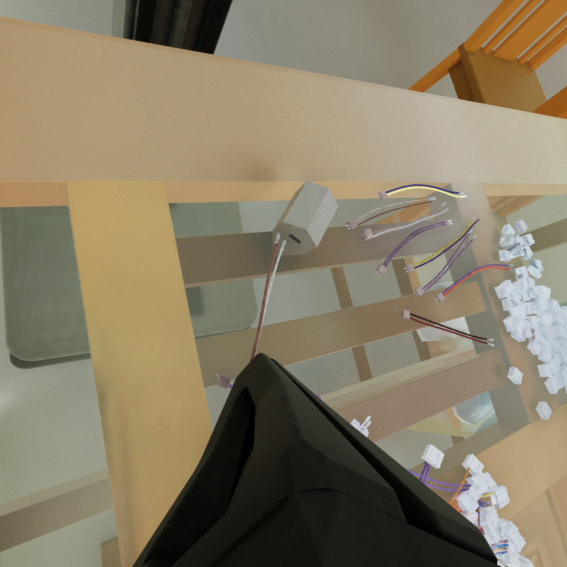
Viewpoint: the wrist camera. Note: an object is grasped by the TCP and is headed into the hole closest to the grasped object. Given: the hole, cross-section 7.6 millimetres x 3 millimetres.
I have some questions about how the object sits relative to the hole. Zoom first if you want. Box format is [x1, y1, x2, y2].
[230, 200, 330, 300]
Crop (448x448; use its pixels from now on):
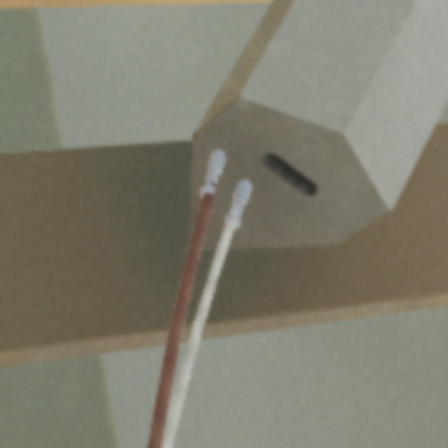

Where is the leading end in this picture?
x=232, y=167

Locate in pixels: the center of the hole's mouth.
x=289, y=174

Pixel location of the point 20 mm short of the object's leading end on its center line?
x=199, y=293

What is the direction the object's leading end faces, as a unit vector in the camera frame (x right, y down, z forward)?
[0.17, -0.73, 0.66]

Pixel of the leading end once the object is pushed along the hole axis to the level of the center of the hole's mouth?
x=246, y=142

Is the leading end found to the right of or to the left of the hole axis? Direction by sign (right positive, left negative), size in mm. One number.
-5.9

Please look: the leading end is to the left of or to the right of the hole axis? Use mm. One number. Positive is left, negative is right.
5.9

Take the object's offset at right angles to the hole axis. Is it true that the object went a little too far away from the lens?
No

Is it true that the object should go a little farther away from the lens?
Yes

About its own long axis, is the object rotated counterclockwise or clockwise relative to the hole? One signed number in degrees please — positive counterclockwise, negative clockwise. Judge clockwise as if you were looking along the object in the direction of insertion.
-17

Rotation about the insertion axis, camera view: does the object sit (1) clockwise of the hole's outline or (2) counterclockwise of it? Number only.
1

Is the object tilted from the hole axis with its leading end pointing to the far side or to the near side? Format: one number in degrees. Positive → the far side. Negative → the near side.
17

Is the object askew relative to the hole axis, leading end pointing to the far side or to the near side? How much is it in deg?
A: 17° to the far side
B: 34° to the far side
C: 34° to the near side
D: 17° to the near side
A
